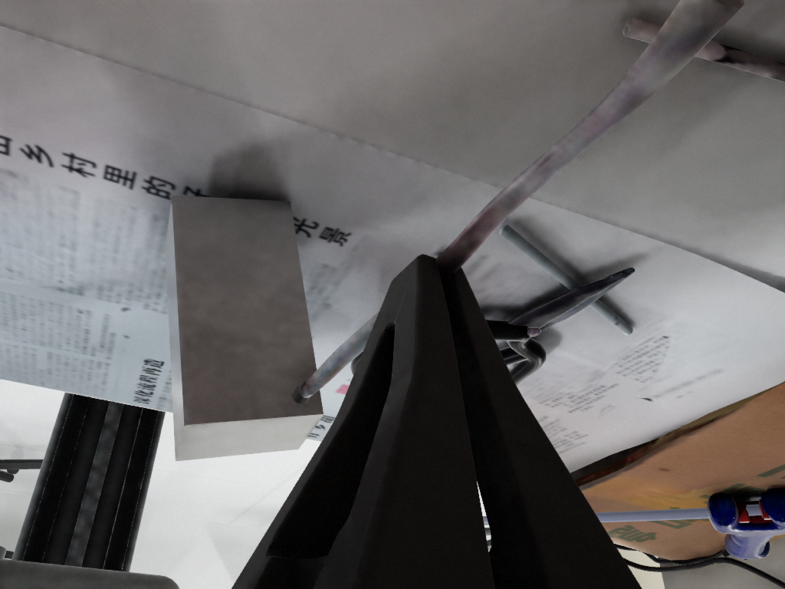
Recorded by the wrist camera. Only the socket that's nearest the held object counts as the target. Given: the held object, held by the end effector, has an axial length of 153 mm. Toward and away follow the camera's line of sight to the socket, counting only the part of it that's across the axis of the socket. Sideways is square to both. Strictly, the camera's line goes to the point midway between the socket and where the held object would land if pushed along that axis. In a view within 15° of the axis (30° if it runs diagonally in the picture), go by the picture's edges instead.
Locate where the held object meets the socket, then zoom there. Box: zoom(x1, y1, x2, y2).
zoom(250, 330, 350, 430)
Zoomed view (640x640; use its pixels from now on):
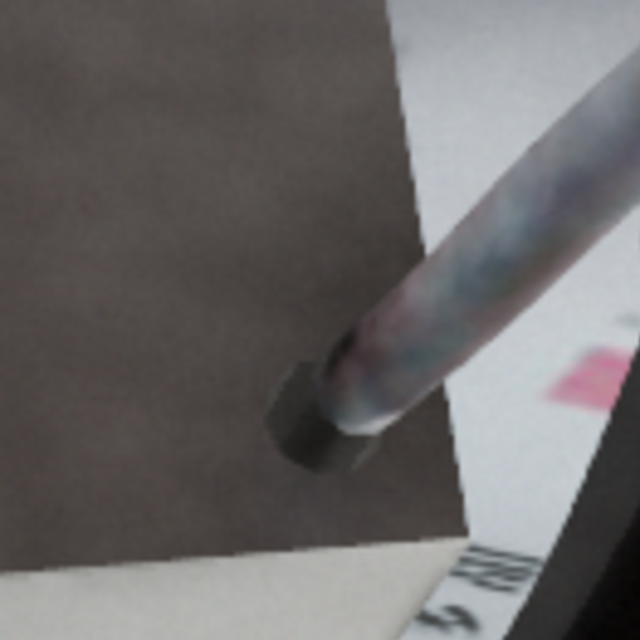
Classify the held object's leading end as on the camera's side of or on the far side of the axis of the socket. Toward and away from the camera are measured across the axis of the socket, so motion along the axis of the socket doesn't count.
camera's side
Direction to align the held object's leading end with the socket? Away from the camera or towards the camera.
away
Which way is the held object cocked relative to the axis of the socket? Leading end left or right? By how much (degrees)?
left, 7 degrees
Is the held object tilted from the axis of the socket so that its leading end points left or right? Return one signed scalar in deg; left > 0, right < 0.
+7
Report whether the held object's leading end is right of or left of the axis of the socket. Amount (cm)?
right, 0.06 cm
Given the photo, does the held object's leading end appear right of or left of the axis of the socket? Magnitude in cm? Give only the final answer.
right, 0.06 cm
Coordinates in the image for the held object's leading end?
(356, 388)
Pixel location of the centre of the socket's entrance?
(325, 416)
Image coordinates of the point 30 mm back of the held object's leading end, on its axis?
(598, 160)
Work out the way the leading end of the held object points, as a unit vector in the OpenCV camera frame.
[-0.44, 0.43, 0.79]
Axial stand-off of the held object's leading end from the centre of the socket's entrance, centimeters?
0.60 cm
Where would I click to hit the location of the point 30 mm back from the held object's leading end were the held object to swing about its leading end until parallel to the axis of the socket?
(522, 119)
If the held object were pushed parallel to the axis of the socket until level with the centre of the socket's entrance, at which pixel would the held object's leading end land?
(328, 434)
